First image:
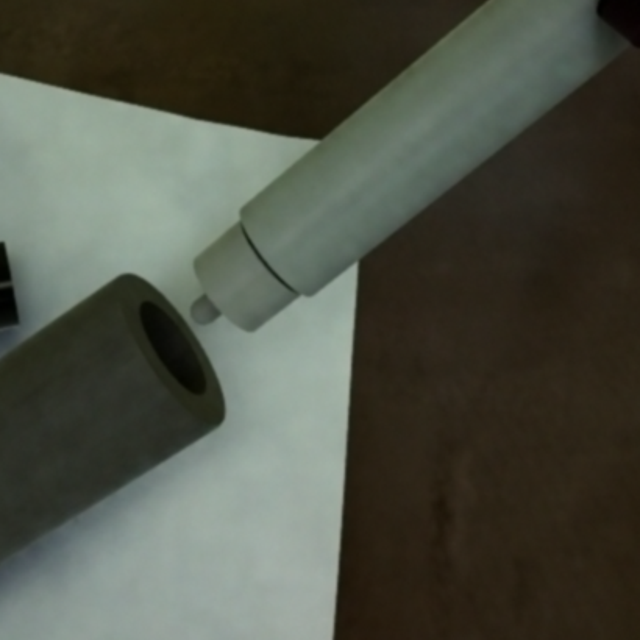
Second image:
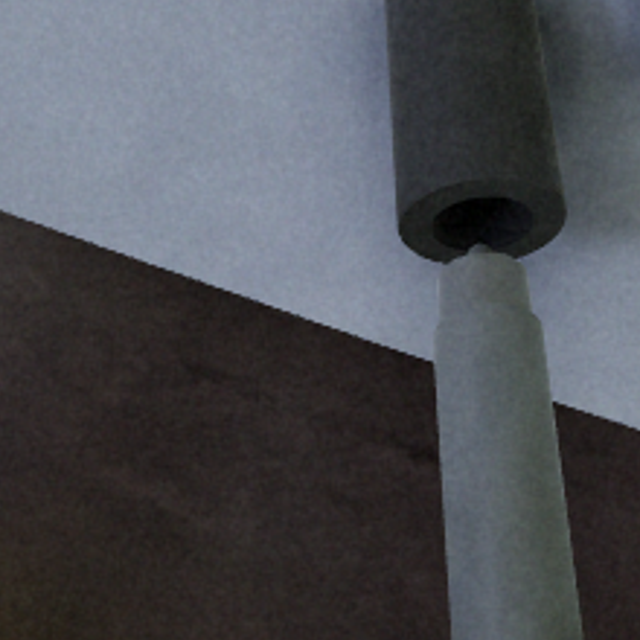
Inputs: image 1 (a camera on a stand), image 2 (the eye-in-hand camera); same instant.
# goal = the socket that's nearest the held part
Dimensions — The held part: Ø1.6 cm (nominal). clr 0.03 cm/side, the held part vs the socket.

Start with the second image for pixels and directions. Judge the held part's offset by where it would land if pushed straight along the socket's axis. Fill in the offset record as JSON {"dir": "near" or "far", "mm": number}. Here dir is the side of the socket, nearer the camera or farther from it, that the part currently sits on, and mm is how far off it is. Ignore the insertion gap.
{"dir": "near", "mm": 4}
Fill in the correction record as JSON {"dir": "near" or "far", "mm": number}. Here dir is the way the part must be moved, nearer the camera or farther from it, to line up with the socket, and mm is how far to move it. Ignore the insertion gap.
{"dir": "far", "mm": 4}
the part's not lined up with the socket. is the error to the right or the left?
to the left
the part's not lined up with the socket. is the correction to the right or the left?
to the right
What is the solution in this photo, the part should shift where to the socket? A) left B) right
B
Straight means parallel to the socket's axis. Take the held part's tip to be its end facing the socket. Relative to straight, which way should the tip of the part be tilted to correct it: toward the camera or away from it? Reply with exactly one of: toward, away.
toward
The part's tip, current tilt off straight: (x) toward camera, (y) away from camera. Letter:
y
